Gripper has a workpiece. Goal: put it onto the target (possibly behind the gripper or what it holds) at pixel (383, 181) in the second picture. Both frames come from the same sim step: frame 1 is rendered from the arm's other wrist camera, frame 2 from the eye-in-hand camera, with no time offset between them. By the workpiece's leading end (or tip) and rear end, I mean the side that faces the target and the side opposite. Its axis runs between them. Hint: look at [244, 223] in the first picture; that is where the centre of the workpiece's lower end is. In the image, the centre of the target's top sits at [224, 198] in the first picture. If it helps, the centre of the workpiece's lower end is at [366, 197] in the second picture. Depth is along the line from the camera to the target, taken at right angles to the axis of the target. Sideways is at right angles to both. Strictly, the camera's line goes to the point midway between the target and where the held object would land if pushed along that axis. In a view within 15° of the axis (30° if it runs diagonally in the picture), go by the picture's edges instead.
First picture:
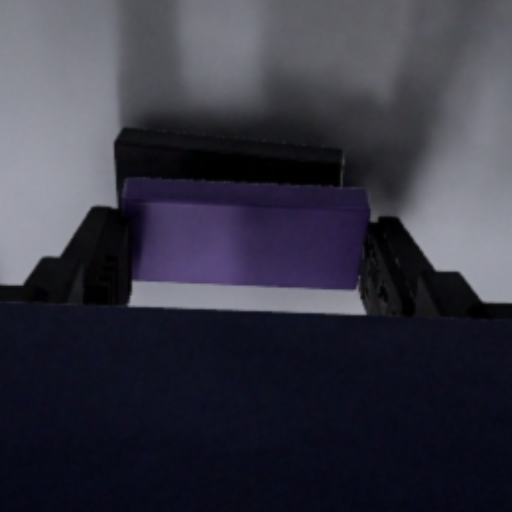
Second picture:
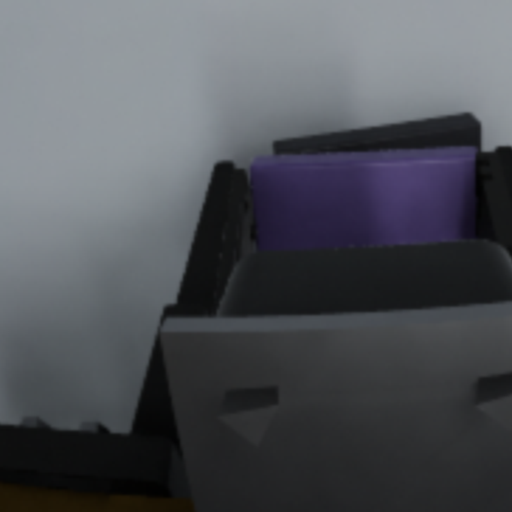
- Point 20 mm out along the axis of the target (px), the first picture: [202, 258]
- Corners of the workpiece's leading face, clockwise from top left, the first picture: [125, 175], [368, 186], [354, 268], [127, 258]
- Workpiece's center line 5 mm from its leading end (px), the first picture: [243, 241]
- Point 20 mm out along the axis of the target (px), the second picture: [408, 227]
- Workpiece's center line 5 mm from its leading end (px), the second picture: [367, 207]
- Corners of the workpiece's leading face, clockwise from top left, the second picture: [252, 154], [476, 144], [475, 236], [261, 247]
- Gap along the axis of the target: 0.70 cm
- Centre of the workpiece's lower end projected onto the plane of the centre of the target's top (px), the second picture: [359, 182]
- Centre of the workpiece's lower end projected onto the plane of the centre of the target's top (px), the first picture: [250, 203]

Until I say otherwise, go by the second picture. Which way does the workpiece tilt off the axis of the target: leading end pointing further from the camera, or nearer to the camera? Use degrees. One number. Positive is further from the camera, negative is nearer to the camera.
9

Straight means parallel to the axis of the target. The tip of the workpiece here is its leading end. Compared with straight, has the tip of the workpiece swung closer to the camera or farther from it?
farther

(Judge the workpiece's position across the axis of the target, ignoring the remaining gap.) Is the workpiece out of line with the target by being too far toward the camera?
Yes

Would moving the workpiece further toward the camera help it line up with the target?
No

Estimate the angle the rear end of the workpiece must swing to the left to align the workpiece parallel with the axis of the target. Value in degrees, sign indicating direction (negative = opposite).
-7

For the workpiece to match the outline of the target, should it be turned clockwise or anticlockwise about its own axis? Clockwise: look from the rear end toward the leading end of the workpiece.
Anticlockwise

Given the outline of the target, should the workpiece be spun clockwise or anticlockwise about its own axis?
Anticlockwise
